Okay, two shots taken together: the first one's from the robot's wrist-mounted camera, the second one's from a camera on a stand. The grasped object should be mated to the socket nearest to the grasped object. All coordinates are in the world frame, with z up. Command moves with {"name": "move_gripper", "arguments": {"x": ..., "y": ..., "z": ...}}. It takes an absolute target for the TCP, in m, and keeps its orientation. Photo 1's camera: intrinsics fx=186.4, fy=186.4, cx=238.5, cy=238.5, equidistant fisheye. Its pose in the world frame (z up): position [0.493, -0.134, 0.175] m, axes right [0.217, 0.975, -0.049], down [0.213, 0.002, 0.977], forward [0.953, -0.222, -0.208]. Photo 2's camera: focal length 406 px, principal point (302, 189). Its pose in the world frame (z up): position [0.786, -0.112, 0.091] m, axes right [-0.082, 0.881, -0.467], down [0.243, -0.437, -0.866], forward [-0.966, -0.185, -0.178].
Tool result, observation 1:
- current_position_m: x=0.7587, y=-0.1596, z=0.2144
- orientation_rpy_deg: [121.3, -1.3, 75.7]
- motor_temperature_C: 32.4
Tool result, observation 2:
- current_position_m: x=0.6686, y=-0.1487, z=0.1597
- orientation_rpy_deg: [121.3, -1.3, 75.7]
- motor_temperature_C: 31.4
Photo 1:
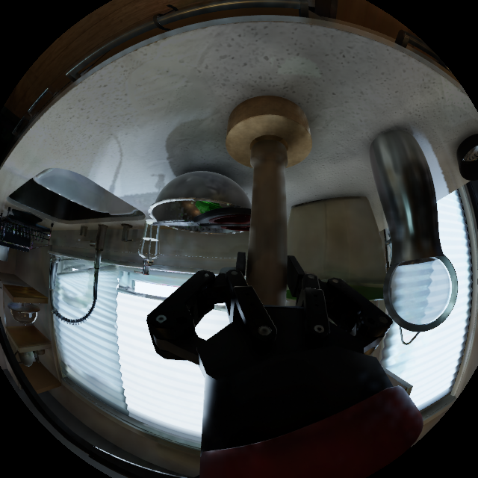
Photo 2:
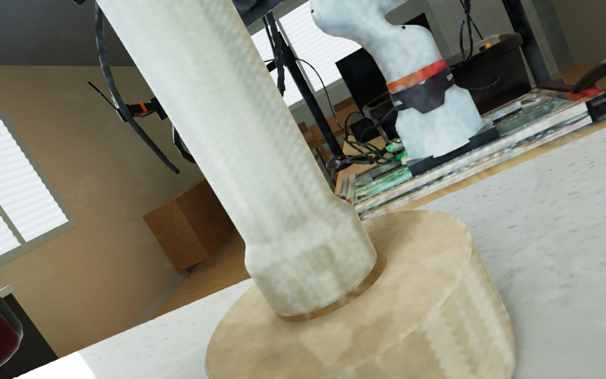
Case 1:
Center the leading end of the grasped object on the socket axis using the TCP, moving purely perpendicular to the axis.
{"name": "move_gripper", "arguments": {"x": 0.6658, "y": -0.1481, "z": 0.1597}}

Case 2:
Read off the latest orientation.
[121.3, -1.3, 75.7]

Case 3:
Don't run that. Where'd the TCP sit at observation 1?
x=0.7587, y=-0.1596, z=0.2144
